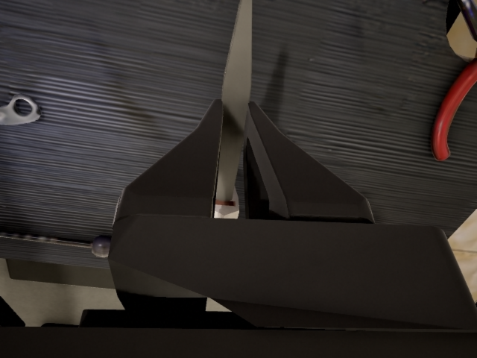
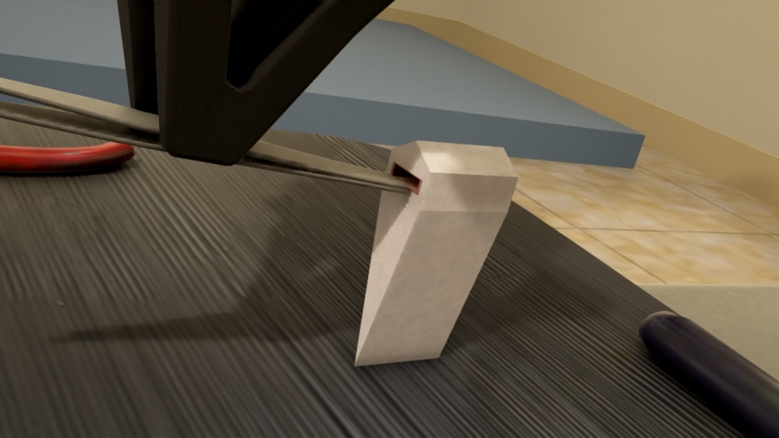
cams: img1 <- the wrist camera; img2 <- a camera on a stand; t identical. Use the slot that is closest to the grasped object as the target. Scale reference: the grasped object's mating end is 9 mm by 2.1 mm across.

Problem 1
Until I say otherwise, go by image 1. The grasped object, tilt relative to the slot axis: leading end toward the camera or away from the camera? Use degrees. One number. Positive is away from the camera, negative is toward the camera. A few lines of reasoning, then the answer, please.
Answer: Leading end at (224, 199)
50 mm back along its center line: (231, 126)
If it were straight, that would be at (241, 115)
The difference has a component of 11.2 px toward the camera
At about 1.29 px/mm, that's 11.2 / 1.29 = 8.7 mm
Its back end leans asin(8.7 / 50) = 10° that way, so its leading end points away from the camera
Final answer: 10
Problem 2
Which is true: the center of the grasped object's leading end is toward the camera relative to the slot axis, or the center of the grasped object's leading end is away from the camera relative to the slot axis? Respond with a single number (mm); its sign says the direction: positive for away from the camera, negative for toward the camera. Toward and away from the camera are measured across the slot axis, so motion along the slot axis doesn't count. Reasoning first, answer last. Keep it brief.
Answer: Image 1: leading end at (224, 199), slot at (223, 202)
Image 2: leading end at (401, 184), slot at (405, 178)
Let g be the gap along the axis, d the offset away from image 1's camera, and s the offset to the right in image 1
s ≈ -0.2 mm
In image 1 it looks 1.6 mm out along the axis: 0.72 g + 0.7 d = 1.6
In image 2 it looks 1.6 mm across the axis (down is positive): 0.87 d - 0.49 s = 1.6
Solving: g = 0.5 mm, d = 1.7 mm
Final answer: 1.7
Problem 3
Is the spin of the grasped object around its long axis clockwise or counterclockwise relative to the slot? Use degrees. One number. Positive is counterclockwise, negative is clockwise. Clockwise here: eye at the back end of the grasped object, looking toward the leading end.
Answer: -1
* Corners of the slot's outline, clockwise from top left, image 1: (213, 199), (233, 201), (233, 205), (213, 204)
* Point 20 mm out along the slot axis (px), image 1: (230, 172)
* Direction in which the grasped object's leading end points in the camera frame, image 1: [-0.09, 0.63, 0.77]
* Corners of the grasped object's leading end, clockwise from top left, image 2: (392, 174), (413, 188), (410, 195), (389, 181)
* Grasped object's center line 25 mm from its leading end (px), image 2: (315, 166)
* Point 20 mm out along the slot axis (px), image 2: (329, 174)
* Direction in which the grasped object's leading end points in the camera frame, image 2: [0.71, 0.12, 0.69]
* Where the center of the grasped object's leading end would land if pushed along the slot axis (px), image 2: (403, 185)
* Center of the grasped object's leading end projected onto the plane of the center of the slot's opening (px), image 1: (223, 200)
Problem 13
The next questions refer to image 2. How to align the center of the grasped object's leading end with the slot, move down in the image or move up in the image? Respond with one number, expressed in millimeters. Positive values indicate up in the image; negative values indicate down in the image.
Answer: 1.6
